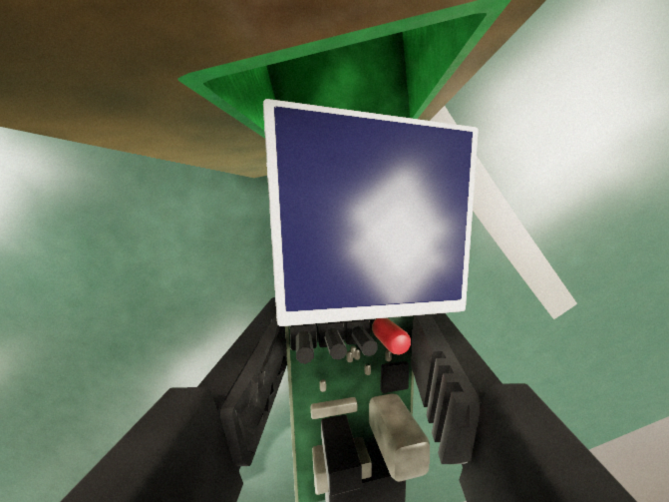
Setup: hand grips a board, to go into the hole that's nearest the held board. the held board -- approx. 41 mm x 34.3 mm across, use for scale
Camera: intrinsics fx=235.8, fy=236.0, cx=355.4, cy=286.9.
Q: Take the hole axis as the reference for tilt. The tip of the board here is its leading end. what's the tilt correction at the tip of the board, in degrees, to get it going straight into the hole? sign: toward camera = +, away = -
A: +12°
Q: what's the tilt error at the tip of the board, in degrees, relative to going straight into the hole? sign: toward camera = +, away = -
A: -12°
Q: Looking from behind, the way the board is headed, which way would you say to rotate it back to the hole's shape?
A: Counterclockwise.
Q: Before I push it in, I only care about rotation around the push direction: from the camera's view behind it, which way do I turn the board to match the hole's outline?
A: Counterclockwise
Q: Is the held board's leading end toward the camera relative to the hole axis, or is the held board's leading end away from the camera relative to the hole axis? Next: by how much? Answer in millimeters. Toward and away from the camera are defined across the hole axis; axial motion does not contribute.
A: Away, 0.1 mm
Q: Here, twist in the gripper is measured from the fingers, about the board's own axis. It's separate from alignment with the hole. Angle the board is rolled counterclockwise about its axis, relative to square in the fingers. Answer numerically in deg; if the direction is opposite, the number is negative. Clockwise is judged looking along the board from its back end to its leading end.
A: -14
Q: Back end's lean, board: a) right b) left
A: b
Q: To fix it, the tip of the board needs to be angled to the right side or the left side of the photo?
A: It needs to be angled to the left side.
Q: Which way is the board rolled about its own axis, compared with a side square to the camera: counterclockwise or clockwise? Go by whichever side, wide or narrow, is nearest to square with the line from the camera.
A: Clockwise
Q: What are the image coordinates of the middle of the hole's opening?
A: [345, 109]
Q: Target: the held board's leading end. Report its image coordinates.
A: [352, 160]
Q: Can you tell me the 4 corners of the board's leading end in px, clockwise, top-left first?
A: [261, 94], [481, 125], [389, 186], [280, 180]
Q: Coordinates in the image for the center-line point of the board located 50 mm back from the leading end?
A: [354, 362]
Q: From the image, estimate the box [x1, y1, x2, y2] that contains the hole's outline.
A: [199, 9, 490, 148]
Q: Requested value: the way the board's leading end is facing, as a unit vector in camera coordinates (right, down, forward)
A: [-0.01, -0.99, -0.16]
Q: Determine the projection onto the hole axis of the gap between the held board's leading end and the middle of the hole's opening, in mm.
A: 10.0 mm
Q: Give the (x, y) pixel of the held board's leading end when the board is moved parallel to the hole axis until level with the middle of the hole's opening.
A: [344, 109]
